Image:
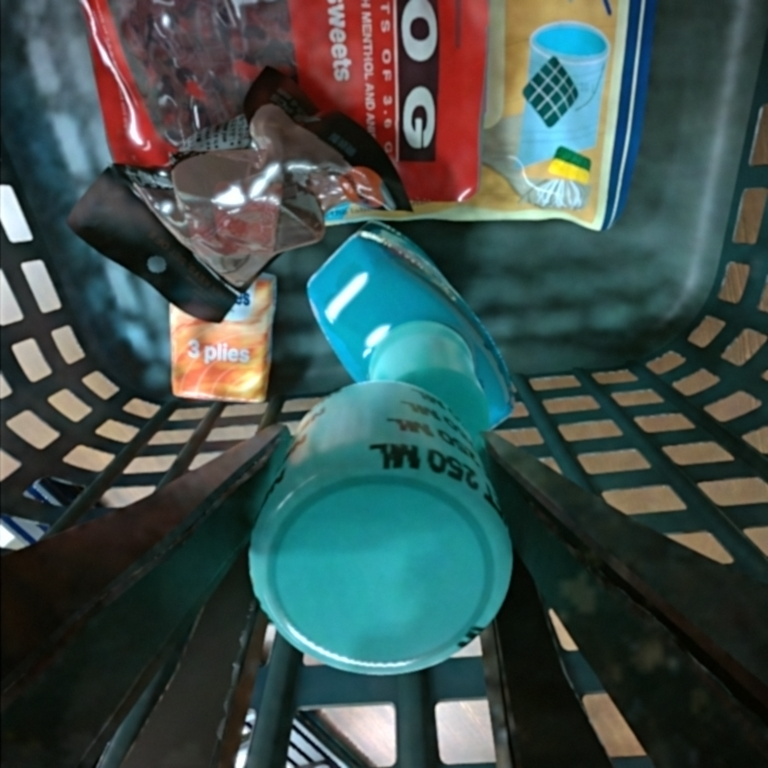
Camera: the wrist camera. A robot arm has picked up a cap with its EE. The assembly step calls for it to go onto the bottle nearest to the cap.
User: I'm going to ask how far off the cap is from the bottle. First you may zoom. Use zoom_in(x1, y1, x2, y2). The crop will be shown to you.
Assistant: zoom_in(230, 290, 600, 660)
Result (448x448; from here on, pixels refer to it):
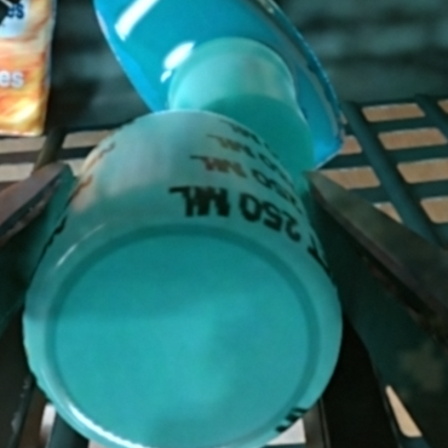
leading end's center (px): (183, 214)
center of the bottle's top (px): (244, 163)
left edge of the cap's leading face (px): (74, 223)
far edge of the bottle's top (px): (247, 222)
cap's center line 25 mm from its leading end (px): (182, 325)
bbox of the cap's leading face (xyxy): [73, 107, 293, 309]
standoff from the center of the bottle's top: 10.8 mm
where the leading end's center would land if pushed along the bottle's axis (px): (184, 176)
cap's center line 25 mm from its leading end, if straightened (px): (180, 355)
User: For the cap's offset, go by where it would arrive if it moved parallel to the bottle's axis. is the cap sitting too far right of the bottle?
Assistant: no
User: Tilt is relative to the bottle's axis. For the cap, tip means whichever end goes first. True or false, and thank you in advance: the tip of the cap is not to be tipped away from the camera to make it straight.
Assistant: True
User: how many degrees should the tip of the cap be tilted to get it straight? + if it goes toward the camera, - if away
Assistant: +9°
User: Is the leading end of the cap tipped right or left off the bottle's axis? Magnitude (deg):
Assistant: left, 1°
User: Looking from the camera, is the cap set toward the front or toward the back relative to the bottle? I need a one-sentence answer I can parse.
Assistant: It is set toward the back.
